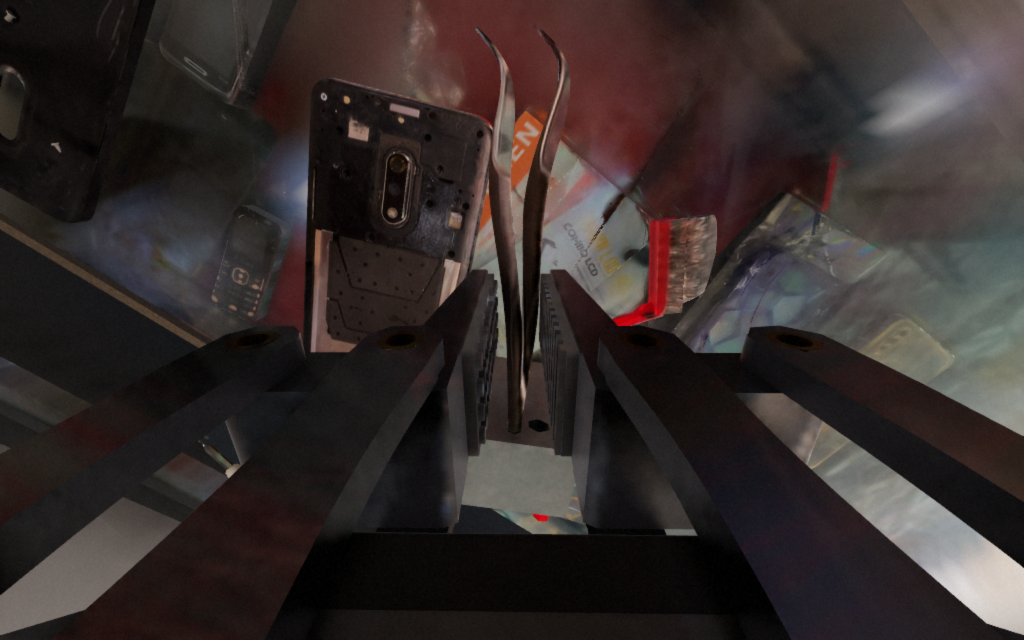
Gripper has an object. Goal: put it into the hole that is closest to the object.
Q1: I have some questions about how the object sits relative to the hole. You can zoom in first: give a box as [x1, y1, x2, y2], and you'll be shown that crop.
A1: [460, 330, 580, 450]
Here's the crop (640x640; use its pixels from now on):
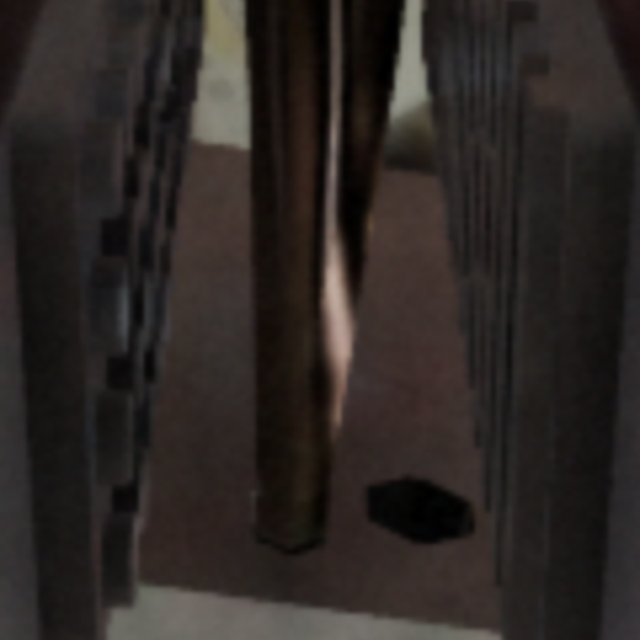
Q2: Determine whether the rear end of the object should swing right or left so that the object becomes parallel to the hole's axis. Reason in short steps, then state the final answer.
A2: Leading end at (290, 531)
30 mm back along its center line: (306, 111)
If it were straight, that would be at (366, 118)
The difference has a component of 60.3 px left
At about 16.65 px/mm, that's 60.3 / 16.65 = 3.6 mm
Its rear end leans asin(3.6 / 30) = 7° that way, so its leading end points right
Answer: right
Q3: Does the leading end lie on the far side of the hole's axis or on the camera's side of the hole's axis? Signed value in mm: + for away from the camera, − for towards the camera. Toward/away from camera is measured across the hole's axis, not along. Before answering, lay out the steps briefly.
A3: Leading end at (290, 531), hole at (419, 509)
Gap along the axis ≈ 1.5 mm
Pushed straight in, it lands at (286, 549)
Its miss has a component of 68.9 px towards the camera
Scale that way ≈ 9.13 px/mm
Offset = 68.9 / 9.13 = 7.5 mm
Answer: -7.5
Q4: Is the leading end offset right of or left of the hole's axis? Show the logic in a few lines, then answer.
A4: Leading end at (290, 531), hole at (419, 509)
Gap along the axis ≈ 1.5 mm
Pushed straight in, it lands at (286, 549)
Its miss has a component of 122.4 px left
Scale that way ≈ 14.94 px/mm
Offset = 122.4 / 14.94 = 8.2 mm
Answer: left
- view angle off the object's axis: 53°
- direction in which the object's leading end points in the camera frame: [-0.03, 0.94, 0.33]
